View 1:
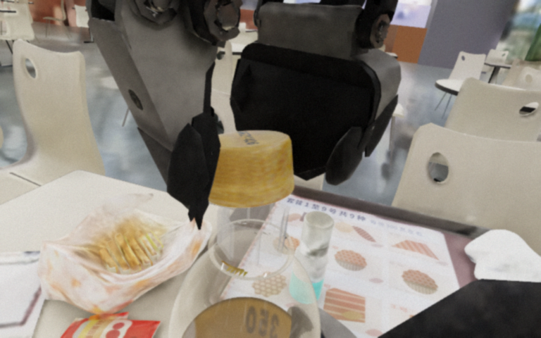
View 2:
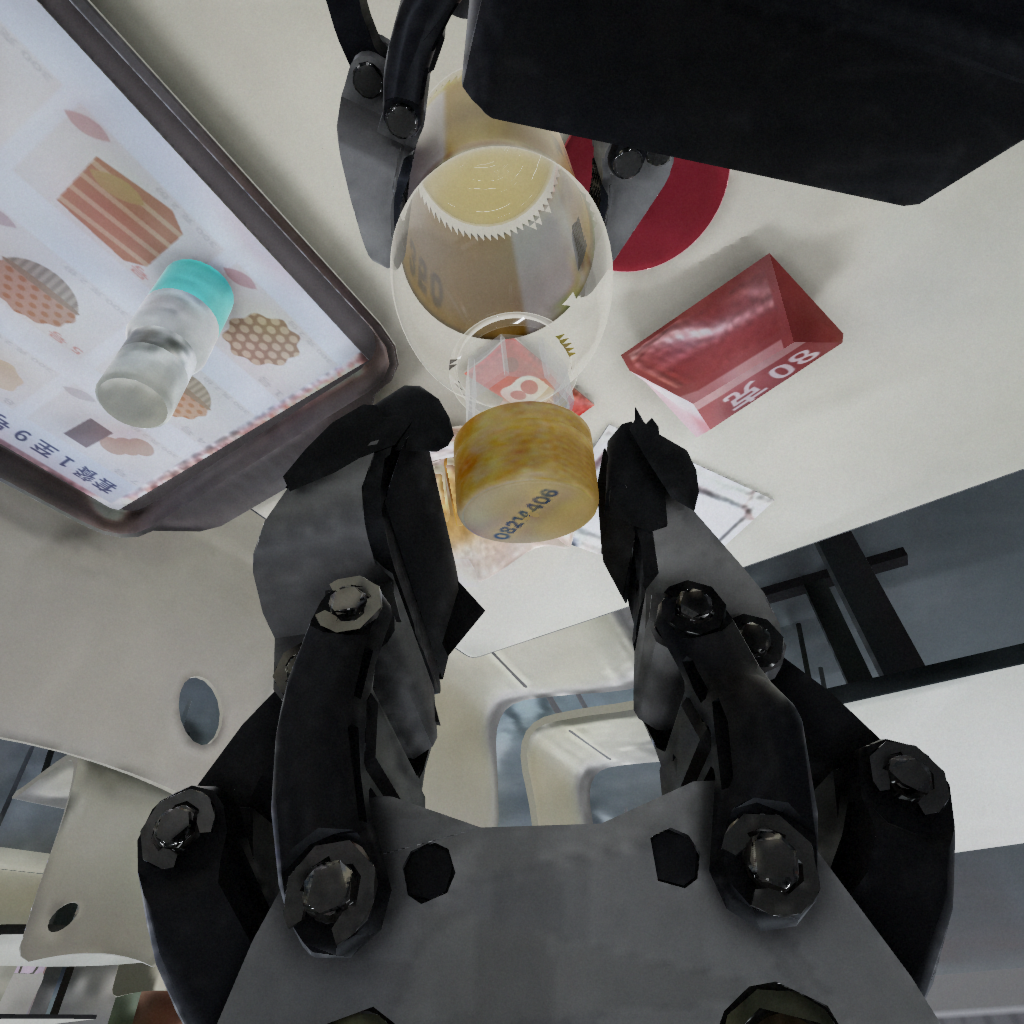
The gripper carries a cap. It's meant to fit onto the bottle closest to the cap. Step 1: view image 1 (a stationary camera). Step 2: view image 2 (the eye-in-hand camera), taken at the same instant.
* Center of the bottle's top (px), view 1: [254, 209]
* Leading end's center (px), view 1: [249, 189]
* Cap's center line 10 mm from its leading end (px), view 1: [247, 160]
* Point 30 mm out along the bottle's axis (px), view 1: [262, 122]
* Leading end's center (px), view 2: [522, 444]
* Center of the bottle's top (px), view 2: [520, 414]
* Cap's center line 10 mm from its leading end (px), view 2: [525, 484]
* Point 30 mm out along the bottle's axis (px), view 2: [532, 519]
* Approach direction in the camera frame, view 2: [-0.06, -0.74, 0.67]
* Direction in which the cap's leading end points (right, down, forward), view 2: [-0.06, -0.87, 0.48]
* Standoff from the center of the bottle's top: 5.9 mm
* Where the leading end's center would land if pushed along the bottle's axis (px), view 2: [520, 426]
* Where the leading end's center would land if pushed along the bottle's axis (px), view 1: [248, 204]
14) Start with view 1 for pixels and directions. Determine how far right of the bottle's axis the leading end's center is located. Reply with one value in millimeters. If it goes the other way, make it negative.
-2.1
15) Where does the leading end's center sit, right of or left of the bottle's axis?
Left
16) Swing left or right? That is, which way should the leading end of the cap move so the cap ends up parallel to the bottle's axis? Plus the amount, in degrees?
9 degrees left
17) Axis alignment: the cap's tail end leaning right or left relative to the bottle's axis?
Left
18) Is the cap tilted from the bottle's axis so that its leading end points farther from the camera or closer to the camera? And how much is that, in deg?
10 degrees closer
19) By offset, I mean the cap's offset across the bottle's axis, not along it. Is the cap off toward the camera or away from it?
away
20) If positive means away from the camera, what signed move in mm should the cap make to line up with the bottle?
-2.3 mm
